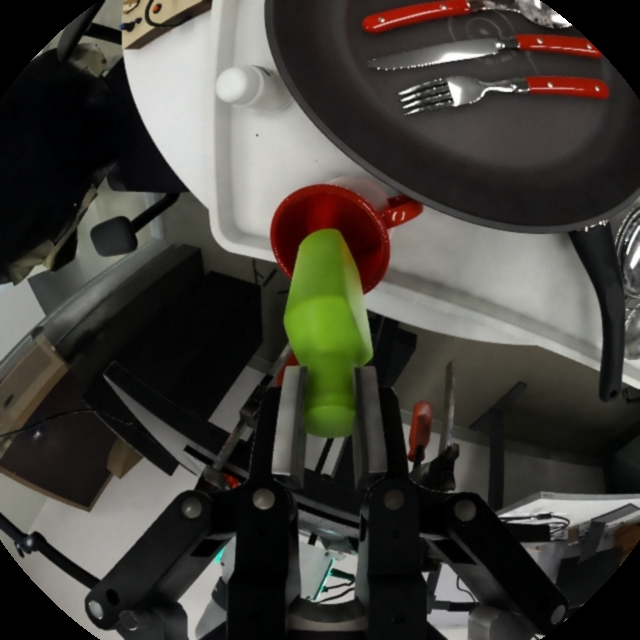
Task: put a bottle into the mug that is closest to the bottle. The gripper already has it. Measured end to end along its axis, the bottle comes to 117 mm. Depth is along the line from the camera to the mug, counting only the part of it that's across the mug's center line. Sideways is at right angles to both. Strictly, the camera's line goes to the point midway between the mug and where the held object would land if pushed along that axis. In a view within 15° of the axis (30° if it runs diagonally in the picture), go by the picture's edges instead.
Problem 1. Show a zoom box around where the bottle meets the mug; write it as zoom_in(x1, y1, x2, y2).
zoom_in(110, 130, 450, 470)
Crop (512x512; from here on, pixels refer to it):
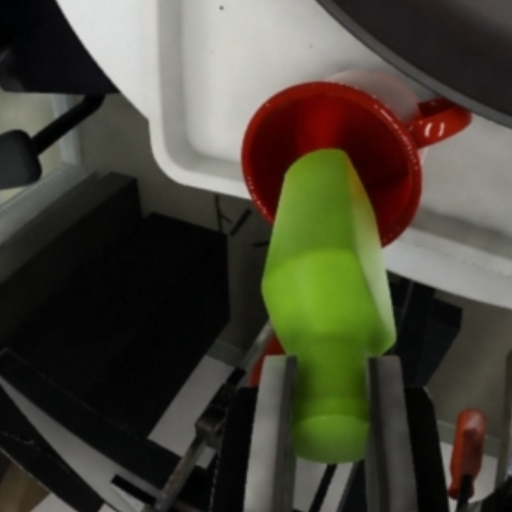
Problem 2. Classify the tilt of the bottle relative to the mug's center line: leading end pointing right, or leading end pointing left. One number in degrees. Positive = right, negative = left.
-14.5
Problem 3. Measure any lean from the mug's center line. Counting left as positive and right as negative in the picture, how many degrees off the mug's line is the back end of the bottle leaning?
-14.5°
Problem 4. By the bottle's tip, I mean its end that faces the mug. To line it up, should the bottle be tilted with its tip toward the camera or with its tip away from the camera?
Tilt it 12.0° with its tip toward the camera.
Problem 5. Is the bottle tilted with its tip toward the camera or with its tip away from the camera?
It's tilted 12.0° with its tip away from the camera.
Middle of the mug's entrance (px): (324, 178)
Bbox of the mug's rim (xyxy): [247, 93, 411, 251]
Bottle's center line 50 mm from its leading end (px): (332, 260)
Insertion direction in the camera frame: [0.34, -0.61, 0.72]
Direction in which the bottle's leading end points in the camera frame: [0.03, -0.62, 0.78]
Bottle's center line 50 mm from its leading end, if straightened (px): (284, 259)
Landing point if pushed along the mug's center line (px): (341, 181)
